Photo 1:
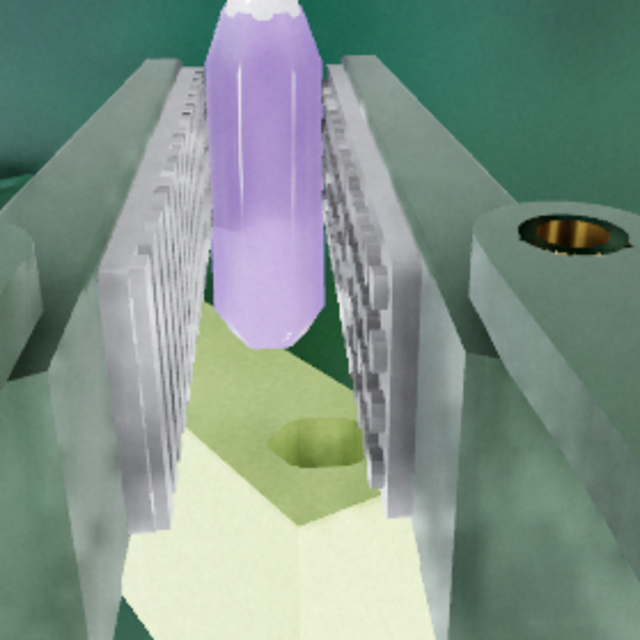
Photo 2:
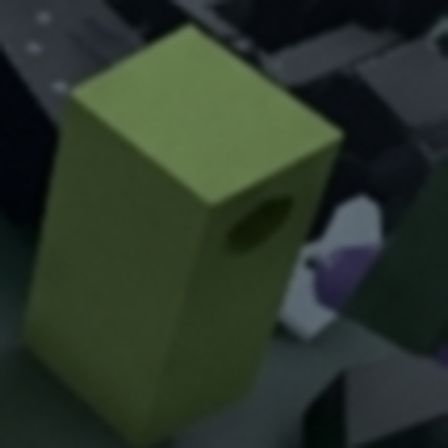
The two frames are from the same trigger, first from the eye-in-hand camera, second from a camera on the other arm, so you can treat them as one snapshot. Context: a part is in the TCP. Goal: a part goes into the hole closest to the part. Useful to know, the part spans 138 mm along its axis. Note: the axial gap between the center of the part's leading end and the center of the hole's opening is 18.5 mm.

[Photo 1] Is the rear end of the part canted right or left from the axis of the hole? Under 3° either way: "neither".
neither

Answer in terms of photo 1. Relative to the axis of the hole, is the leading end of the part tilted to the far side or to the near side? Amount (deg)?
Far side, 9.0°
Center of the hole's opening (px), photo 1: x=323, y=441
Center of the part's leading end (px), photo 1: x=270, y=332
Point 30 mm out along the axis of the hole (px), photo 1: x=320, y=258
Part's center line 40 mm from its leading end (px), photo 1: x=264, y=69
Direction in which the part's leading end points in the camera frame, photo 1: [-0.02, 0.90, 0.44]
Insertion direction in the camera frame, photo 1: [0.00, 0.96, 0.29]
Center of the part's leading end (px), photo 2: x=332, y=266
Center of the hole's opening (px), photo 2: x=257, y=227
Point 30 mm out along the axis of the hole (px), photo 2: x=343, y=294
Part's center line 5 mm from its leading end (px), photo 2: x=349, y=274
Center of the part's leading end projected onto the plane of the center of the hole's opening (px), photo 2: x=279, y=225
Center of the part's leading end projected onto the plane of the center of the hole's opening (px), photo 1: x=273, y=441

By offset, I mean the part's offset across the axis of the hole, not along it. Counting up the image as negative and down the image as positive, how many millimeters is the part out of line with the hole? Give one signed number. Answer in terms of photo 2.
-3.0 mm

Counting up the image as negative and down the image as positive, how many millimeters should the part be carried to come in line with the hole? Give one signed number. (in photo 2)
+3.0 mm
